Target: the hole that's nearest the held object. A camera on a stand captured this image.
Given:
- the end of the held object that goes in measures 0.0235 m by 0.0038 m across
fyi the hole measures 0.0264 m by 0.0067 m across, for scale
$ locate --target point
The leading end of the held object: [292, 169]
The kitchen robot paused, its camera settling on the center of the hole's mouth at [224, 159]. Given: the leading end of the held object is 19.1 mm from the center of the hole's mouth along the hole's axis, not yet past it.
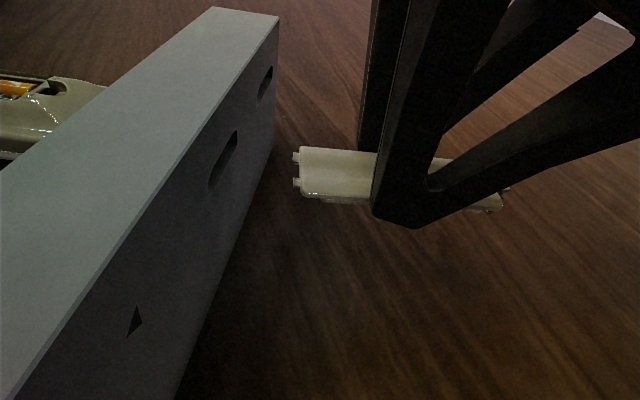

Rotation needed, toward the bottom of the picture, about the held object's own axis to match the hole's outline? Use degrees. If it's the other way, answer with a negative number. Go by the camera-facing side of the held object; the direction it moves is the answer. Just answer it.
2

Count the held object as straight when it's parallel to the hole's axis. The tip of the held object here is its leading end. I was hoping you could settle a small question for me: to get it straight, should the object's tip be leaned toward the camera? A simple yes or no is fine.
No

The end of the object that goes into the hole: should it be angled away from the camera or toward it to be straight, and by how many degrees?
Away from the camera, 8°

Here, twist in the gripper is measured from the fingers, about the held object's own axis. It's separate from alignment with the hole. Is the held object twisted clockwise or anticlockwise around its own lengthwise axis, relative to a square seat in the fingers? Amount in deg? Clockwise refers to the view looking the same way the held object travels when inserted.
2 degrees clockwise
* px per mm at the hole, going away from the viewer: 1.0
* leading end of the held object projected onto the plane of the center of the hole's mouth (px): [224, 158]
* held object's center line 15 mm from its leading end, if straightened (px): [346, 178]
